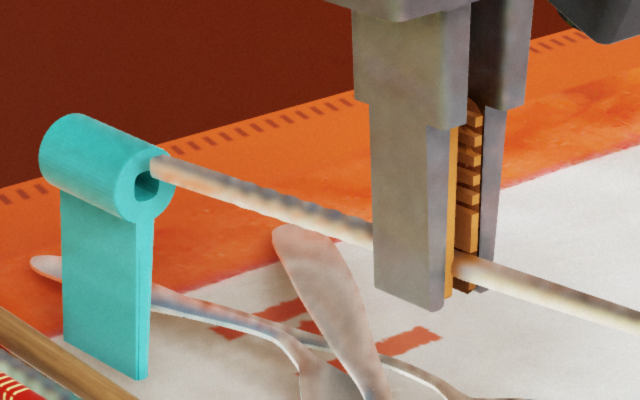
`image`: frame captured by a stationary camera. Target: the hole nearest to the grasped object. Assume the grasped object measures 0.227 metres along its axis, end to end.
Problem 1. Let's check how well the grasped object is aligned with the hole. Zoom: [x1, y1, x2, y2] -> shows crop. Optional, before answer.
[110, 80, 250, 220]
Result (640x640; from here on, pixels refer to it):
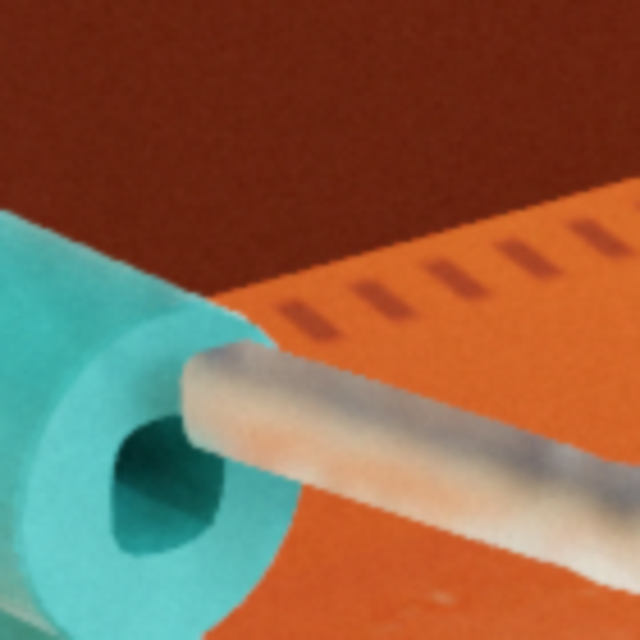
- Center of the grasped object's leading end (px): (215, 390)
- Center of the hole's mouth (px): (167, 483)
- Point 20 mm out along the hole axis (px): (425, 602)
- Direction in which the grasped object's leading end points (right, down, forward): [-0.68, -0.22, 0.70]
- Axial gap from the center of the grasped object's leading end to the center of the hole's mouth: 5.4 mm
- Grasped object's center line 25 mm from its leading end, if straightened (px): (547, 539)
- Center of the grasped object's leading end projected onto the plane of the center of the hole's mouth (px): (146, 360)
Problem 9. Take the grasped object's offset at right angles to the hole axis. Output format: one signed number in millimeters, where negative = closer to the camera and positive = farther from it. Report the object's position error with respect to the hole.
-4.8
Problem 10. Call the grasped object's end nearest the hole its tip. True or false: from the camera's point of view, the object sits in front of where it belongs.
True
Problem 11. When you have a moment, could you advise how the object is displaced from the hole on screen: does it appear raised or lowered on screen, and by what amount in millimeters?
Raised, 5.2 mm
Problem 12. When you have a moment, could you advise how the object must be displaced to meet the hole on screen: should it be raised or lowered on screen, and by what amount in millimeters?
Lowered, 5.2 mm
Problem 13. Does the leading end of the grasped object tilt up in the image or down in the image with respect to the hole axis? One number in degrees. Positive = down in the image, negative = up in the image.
3.8
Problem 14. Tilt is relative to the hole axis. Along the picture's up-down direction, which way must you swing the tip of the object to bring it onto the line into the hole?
Upward
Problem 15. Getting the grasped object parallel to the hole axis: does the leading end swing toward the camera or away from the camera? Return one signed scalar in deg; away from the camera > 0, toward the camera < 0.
-2.9
